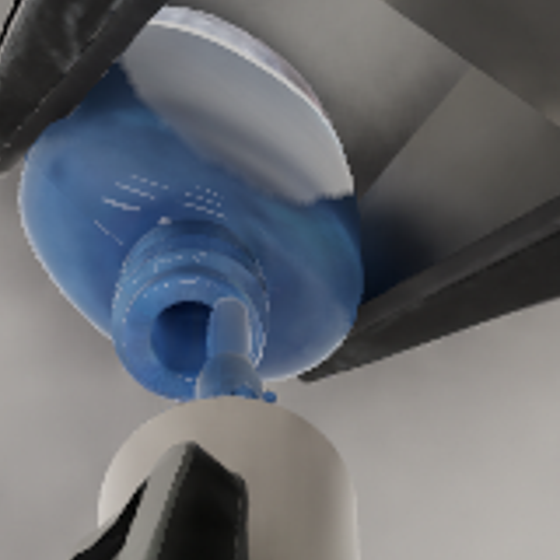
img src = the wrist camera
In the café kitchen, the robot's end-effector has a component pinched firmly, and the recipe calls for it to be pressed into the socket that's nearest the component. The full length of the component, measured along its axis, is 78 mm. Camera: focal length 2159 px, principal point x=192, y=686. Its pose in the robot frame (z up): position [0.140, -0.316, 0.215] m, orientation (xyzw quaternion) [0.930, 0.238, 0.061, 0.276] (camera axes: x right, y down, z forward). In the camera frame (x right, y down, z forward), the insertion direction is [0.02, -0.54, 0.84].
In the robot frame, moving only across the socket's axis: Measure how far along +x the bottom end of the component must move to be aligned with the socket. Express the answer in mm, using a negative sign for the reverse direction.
-1.1

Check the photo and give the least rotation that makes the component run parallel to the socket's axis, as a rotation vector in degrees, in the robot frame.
[0, 0, 0]

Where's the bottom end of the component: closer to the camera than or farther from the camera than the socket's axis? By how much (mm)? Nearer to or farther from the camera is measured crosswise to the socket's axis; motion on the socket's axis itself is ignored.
3.6 mm closer

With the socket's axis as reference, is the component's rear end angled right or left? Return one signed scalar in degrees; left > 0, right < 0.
-0.1

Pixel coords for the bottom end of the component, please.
x=229, y=305

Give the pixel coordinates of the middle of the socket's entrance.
x=189, y=338

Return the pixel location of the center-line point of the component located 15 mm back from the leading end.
x=229, y=386

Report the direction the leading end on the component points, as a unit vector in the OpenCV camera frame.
[0.02, -0.54, 0.84]

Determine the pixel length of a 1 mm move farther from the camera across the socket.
11.6

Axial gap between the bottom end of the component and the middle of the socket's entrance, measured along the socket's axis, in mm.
1.7 mm

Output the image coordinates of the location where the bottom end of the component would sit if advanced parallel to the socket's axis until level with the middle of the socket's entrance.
x=229, y=297

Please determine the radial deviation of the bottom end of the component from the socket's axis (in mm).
4.8
